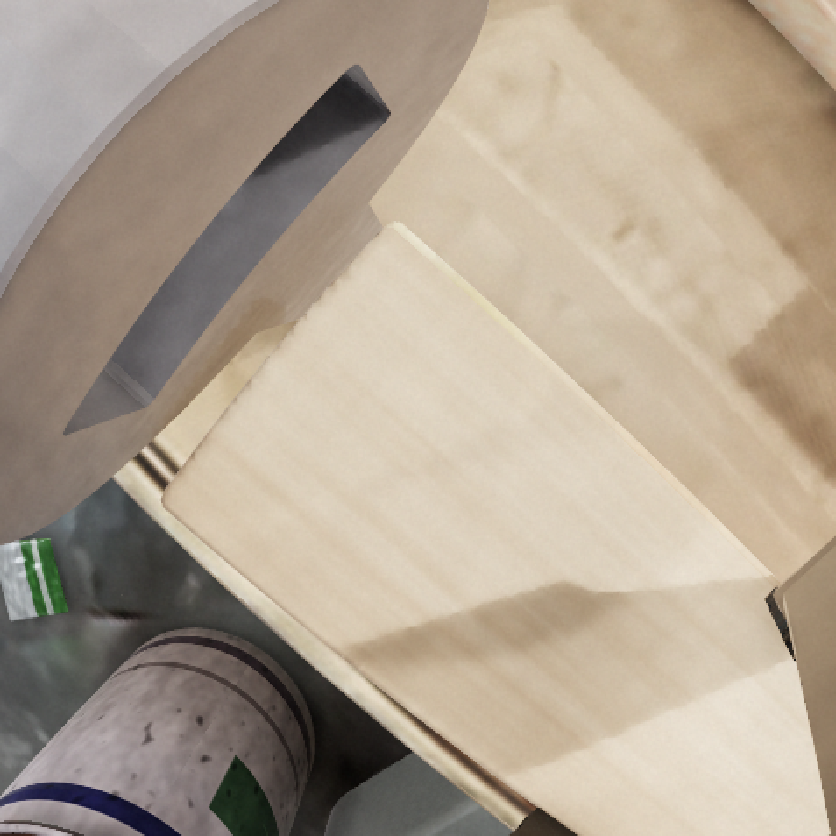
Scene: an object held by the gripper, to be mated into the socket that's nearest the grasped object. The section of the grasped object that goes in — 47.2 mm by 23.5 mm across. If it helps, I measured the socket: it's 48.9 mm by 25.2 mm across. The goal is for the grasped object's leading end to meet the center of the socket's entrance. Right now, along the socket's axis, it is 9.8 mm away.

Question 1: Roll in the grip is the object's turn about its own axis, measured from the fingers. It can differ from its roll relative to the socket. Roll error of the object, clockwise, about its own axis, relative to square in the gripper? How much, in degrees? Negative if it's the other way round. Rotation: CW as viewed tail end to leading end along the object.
8.3

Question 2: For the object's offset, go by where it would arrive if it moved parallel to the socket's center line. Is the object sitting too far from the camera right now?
Yes

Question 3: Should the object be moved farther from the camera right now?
No

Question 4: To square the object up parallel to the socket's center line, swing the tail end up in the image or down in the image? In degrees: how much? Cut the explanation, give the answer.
0.0 degrees

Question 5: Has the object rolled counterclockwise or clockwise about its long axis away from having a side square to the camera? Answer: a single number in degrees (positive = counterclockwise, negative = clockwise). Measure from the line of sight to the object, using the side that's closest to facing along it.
6.3

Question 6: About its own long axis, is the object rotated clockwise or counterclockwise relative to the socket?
clockwise

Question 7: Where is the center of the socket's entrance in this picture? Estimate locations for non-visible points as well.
(229, 255)

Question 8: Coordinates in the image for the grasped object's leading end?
(283, 360)

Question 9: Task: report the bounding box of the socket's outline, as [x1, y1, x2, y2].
[59, 60, 392, 437]

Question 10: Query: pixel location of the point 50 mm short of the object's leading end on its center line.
(546, 590)

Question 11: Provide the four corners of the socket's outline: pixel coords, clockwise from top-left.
(356, 60), (392, 114), (149, 406), (59, 437)

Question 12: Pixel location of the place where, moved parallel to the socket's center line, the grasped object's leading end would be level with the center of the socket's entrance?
(233, 316)
